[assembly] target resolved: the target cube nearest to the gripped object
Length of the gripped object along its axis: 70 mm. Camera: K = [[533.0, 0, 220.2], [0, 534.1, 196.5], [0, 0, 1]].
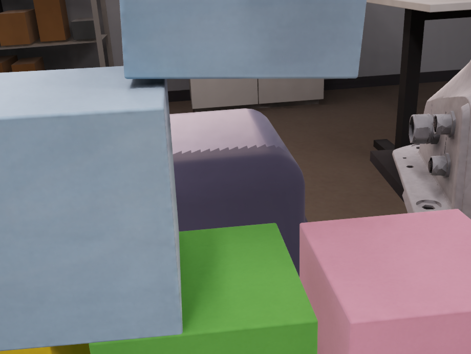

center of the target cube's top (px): (238, 268)
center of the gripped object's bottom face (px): (233, 58)
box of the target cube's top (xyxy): [179, 221, 320, 334]
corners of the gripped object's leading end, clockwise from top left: (141, 43), (309, 44), (358, 79), (124, 79)
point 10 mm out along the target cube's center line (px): (237, 244)
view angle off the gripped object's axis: 80°
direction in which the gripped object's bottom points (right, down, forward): [-0.01, 0.91, 0.41]
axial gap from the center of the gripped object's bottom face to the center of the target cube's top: 71.2 mm
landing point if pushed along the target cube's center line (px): (241, 237)
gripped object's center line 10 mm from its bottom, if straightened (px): (231, 29)

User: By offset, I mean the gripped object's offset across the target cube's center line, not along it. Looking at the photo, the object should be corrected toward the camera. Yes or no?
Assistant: Yes

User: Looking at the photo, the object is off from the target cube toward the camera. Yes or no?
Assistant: No

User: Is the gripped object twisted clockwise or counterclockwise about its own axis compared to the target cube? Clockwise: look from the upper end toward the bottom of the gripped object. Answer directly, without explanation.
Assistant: clockwise

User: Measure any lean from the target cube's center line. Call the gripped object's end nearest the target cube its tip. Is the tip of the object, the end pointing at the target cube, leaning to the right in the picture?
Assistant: No

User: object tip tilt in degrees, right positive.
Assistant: -4

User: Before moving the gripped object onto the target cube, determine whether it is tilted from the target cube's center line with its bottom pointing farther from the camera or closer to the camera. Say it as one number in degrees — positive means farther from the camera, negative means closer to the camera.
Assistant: +1

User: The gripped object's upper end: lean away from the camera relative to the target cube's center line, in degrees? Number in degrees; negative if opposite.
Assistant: -1
